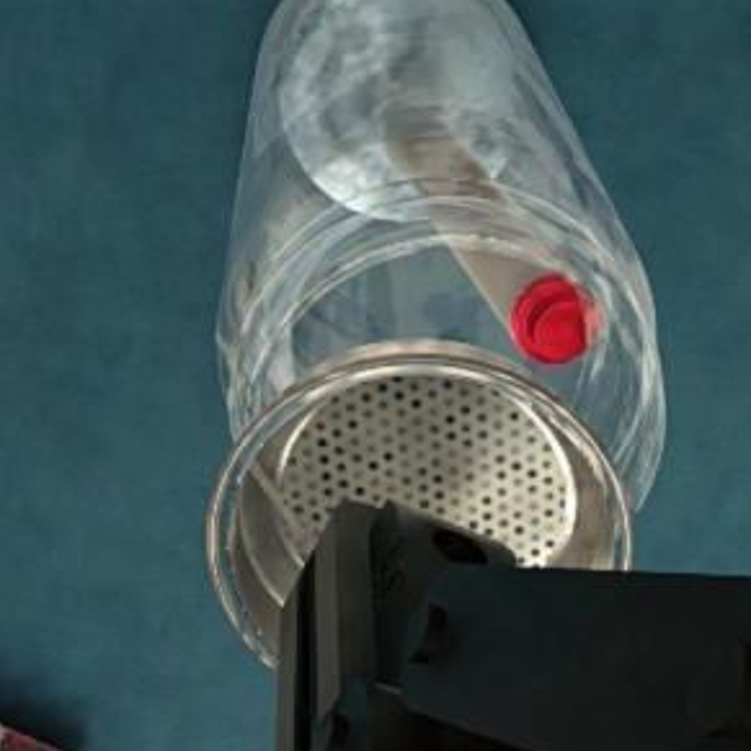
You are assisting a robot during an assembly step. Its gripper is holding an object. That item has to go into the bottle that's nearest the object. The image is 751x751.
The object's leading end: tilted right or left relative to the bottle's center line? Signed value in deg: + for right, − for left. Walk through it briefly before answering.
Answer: Leading end at (424, 502)
10 mm back along its center line: (423, 539)
If it were straight, that would be at (429, 542)
The difference has a component of 5.0 px left
At about 8.2 px/mm, that's 5.0 / 8.2 = 0.6 mm
Its rear end leans asin(0.6 / 10) = 3° that way, so its leading end points right
Answer: 3
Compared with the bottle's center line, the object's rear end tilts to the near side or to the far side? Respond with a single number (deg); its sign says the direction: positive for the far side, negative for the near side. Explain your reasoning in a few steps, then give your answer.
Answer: If it were straight, the object would be seen about 29° from end-on
It's seen about 27° from end-on
Its rear end leans 29 - 27 = 2° to the near side, so its leading end points to the far side
Answer: -2
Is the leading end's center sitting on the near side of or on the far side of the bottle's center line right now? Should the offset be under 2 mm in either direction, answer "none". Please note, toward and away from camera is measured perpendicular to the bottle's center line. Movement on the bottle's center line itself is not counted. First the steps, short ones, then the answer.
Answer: Leading end at (424, 502), bottle at (455, 438)
Gap along the axis ≈ 15.8 mm
Pushed straight in, it lands at (418, 446)
Its miss has a component of 3.5 px to the far side
Scale that way ≈ 6.54 px/mm
Offset = 3.5 / 6.54 = 0.5 mm
Answer: none
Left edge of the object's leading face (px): (252, 519)
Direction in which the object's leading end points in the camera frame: [-0.10, -0.52, 0.85]
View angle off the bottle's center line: 27 degrees
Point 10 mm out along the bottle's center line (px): (460, 472)
